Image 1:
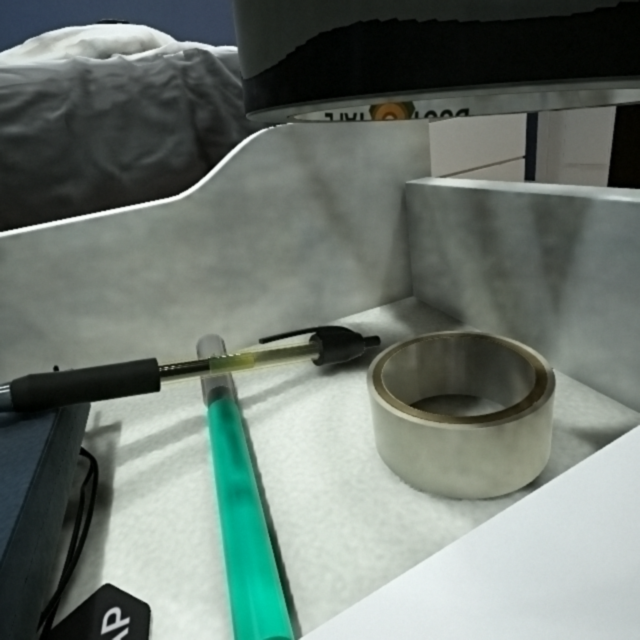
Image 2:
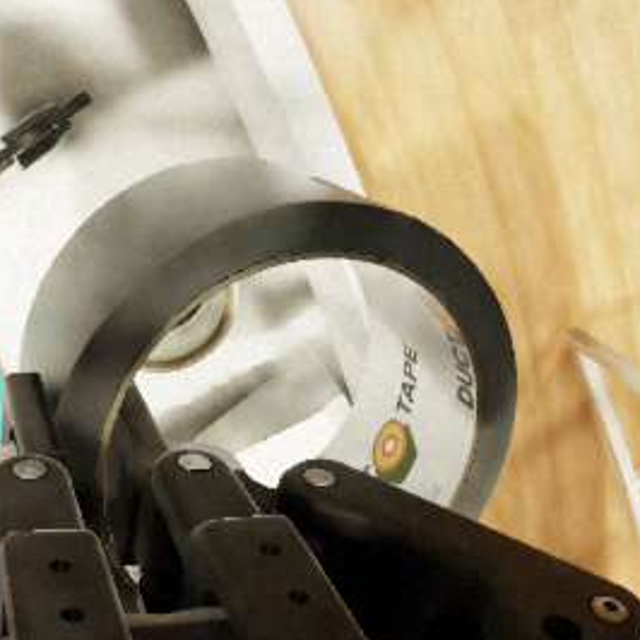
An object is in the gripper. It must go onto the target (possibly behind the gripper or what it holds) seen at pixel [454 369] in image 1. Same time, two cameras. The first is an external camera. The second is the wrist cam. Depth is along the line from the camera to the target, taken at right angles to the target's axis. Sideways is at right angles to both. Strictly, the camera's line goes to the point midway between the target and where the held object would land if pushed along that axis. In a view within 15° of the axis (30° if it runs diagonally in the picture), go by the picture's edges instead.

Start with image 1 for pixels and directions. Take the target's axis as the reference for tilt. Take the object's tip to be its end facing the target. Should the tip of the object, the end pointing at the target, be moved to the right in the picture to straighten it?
Yes
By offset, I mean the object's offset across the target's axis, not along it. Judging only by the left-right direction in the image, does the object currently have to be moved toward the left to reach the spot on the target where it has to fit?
Yes
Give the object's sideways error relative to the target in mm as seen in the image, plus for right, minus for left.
+4.1 mm
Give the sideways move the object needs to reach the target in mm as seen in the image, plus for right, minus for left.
-4.1 mm
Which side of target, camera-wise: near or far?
Far.
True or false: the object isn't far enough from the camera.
False
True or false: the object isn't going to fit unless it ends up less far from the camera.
True
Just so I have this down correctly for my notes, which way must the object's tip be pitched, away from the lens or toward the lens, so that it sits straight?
Away
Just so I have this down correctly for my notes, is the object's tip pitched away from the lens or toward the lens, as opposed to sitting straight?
Toward
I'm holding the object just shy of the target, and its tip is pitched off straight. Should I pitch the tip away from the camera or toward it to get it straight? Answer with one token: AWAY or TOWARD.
AWAY
